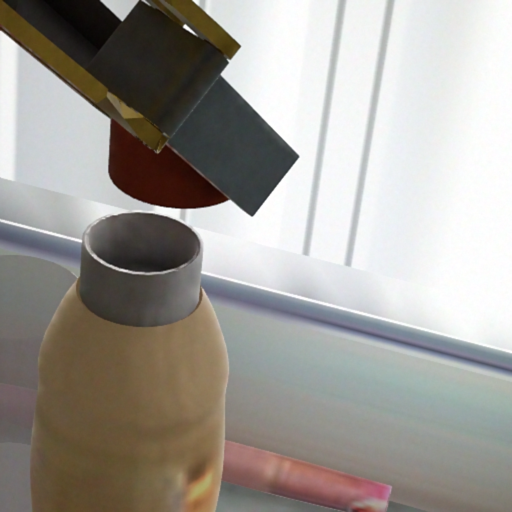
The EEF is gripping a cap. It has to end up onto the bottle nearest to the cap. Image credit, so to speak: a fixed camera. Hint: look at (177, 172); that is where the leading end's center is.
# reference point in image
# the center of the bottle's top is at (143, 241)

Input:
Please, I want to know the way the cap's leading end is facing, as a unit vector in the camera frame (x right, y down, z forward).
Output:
[-0.09, 0.84, 0.54]
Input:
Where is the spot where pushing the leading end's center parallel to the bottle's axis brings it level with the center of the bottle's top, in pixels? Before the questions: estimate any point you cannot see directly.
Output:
(171, 240)
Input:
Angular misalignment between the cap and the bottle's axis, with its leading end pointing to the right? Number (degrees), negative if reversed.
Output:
1
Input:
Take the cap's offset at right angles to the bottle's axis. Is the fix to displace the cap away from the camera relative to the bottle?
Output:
No
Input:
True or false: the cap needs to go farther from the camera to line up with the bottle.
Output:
False
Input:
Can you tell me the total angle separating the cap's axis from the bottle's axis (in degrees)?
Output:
1°
